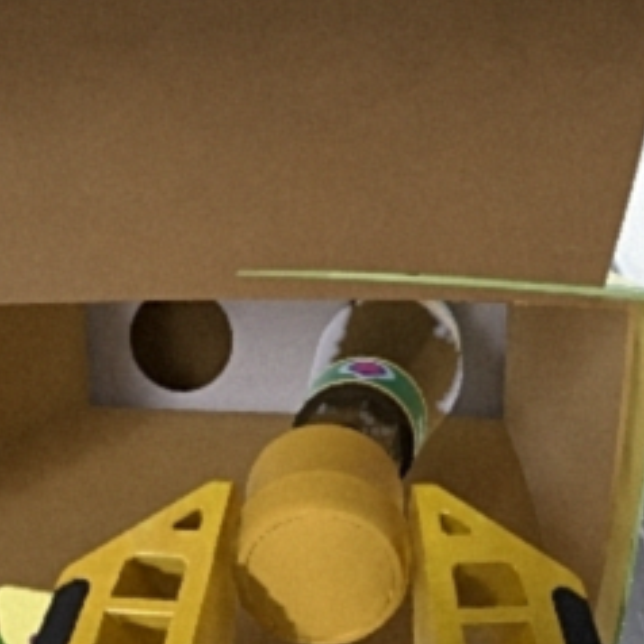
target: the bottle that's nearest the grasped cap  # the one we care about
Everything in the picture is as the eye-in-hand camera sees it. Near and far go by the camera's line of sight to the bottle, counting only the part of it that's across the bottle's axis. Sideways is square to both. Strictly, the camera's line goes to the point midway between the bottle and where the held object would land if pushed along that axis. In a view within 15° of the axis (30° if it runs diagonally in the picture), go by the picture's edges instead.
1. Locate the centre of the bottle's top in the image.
[334, 479]
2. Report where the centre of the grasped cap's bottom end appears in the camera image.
[324, 495]
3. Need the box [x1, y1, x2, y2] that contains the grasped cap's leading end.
[247, 423, 401, 561]
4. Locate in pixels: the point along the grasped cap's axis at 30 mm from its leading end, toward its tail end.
[319, 570]
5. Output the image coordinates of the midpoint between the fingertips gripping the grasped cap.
[321, 493]
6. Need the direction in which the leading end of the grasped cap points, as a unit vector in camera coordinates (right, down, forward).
[0.05, -0.32, 0.95]
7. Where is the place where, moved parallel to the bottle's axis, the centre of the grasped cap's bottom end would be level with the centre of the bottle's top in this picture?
[333, 477]
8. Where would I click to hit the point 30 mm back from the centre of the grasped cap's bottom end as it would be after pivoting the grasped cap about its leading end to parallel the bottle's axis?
[296, 551]
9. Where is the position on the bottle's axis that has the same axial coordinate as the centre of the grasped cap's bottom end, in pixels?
[325, 497]
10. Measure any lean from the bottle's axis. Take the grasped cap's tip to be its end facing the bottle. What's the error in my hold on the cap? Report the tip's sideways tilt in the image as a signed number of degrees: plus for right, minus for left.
-10°
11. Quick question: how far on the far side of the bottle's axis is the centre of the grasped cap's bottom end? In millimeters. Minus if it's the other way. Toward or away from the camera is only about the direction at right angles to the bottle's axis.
-0.3
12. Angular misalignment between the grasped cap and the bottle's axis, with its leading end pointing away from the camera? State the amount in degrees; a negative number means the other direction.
-3
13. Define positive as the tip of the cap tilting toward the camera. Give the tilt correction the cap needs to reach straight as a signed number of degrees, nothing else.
-3
